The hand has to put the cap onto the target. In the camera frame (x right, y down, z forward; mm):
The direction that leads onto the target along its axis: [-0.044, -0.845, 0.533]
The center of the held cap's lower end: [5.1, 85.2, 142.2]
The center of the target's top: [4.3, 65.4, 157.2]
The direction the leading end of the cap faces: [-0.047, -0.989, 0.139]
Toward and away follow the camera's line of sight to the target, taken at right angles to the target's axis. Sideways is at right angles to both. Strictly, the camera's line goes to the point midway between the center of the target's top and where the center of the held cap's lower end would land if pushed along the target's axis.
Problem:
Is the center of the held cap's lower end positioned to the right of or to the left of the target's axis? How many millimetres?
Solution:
left, 0.3 mm
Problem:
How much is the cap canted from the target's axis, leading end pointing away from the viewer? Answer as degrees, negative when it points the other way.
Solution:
-24.2
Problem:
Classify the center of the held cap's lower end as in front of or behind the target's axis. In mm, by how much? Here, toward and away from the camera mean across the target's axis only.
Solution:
in front, 2.1 mm
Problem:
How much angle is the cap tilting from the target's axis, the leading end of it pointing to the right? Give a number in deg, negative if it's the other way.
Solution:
0.4
